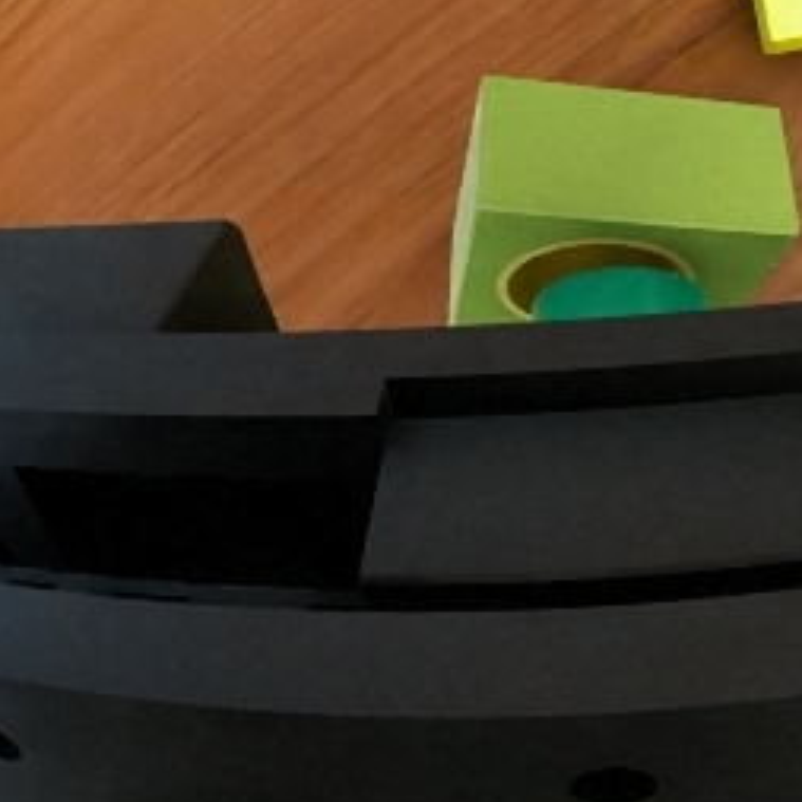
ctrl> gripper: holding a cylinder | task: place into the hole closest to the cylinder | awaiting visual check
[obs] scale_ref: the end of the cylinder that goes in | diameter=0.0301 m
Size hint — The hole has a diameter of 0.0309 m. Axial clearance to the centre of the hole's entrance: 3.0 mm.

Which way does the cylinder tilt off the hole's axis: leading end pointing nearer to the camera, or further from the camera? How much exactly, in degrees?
Nearer, 2°

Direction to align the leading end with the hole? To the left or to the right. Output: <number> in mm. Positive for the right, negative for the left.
-4

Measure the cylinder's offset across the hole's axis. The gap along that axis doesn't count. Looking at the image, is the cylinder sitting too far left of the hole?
No

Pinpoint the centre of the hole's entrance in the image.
(596, 288)

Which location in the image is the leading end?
(619, 304)

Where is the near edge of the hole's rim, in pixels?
(593, 244)

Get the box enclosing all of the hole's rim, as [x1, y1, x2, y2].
[507, 244, 685, 326]

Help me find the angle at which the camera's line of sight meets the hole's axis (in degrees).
63°

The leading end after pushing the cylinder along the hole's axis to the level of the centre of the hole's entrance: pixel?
(618, 288)
